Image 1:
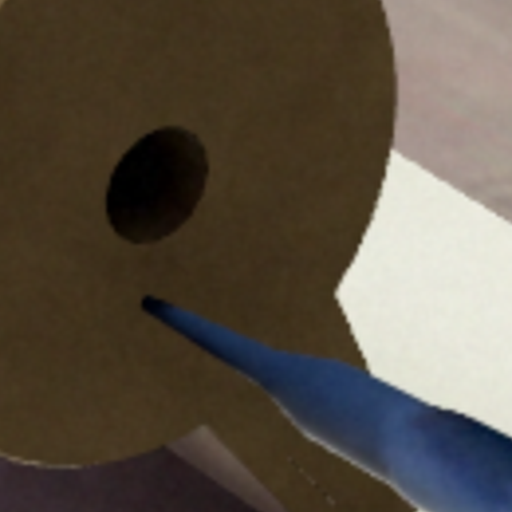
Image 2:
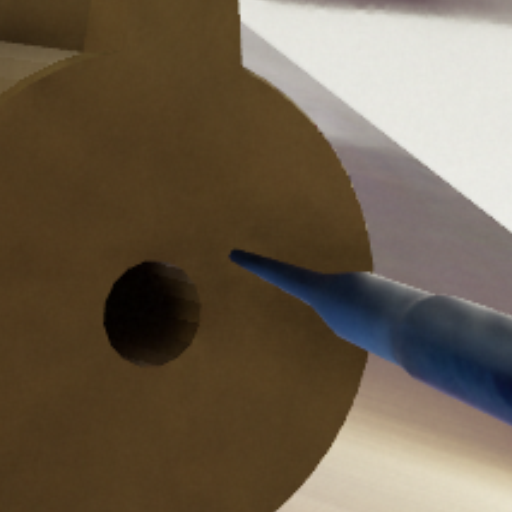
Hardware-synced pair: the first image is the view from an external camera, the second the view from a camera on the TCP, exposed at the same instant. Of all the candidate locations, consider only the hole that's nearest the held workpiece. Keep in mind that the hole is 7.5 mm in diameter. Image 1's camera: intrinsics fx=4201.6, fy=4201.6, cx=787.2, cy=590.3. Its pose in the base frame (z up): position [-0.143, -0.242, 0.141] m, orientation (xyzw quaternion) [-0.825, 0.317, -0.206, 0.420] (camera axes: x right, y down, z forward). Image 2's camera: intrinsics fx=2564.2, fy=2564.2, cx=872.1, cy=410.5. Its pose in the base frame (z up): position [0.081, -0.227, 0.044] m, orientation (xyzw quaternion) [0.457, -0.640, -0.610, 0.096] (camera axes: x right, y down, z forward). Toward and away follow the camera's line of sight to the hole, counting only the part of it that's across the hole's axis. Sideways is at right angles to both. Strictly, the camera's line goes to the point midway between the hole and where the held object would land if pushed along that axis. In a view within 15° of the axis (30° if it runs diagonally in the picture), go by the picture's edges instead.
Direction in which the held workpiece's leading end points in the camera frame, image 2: [-0.66, -0.24, 0.71]
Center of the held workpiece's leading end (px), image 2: (235, 255)
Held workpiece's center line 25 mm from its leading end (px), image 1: (418, 448)
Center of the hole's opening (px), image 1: (157, 185)
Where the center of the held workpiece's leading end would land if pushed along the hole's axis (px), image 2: (221, 252)

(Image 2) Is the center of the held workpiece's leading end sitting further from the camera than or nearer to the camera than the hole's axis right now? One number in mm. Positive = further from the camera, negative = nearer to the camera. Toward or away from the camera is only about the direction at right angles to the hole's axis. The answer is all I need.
+4.1

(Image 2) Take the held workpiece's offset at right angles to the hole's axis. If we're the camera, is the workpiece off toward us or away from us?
away from us
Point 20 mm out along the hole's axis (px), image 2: (309, 355)
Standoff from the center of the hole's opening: 1.9 mm
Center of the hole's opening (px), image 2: (152, 313)
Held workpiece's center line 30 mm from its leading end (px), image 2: (465, 350)
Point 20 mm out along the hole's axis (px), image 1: (373, 324)

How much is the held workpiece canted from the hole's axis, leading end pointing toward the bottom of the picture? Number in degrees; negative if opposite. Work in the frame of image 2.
-5
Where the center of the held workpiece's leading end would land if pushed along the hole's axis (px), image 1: (128, 290)

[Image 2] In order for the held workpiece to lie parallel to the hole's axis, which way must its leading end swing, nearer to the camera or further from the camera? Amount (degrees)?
Nearer, 2 degrees

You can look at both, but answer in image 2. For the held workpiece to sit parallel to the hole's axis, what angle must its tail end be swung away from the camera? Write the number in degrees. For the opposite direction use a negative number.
+2
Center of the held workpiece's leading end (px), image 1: (147, 303)

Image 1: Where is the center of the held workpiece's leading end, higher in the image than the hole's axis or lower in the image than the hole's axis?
Lower

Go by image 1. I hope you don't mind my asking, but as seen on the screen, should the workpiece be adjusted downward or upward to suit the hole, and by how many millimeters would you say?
Upward, 6.2 mm
